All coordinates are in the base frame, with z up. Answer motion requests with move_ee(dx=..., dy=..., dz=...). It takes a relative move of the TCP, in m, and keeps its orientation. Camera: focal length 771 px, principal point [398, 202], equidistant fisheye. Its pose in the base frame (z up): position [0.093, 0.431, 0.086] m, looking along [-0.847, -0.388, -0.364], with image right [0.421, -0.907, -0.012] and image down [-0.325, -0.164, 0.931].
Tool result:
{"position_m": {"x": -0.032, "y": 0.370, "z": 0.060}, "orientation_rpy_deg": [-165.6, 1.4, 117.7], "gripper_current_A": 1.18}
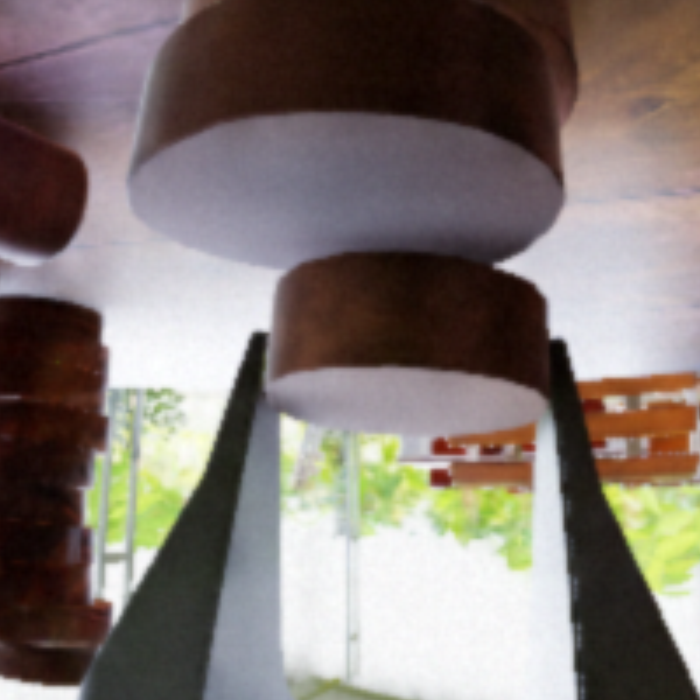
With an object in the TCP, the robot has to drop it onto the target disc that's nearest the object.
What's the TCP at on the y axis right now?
0.370
